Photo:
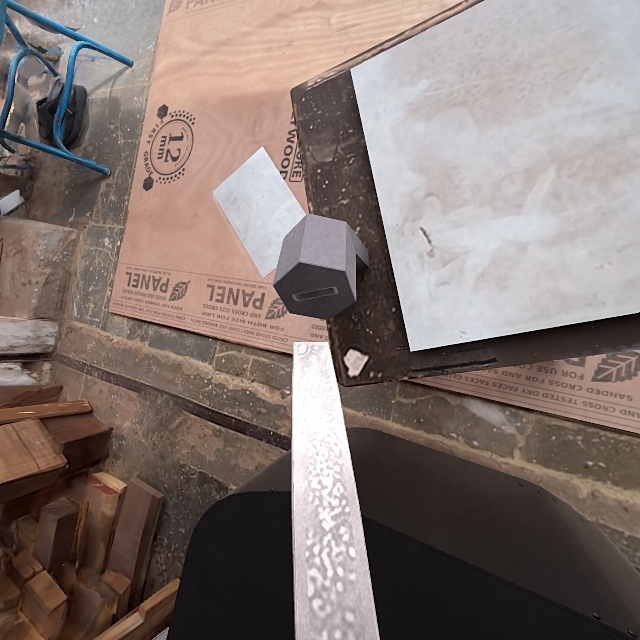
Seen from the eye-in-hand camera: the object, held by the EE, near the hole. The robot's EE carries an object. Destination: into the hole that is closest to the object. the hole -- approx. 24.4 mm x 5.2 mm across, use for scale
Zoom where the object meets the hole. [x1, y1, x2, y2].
[140, 250, 420, 530]
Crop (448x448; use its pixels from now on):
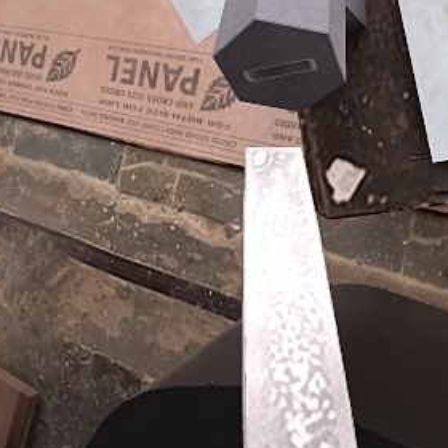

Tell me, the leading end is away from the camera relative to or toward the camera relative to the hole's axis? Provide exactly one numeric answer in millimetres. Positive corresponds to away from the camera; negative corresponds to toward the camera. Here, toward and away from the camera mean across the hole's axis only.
6.4

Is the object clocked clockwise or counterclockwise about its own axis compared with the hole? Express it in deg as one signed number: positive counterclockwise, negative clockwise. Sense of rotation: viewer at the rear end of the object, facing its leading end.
-27

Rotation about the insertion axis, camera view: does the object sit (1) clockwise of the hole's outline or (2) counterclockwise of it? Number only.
1
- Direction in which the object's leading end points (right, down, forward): [-0.10, -0.79, 0.61]
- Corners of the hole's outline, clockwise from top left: (247, 71), (308, 59), (312, 69), (252, 80)
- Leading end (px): (273, 149)

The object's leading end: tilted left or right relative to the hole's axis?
Left
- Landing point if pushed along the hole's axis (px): (280, 82)
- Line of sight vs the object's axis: 57°
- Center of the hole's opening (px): (279, 70)

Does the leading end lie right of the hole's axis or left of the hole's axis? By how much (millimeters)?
Right, 0.9 mm
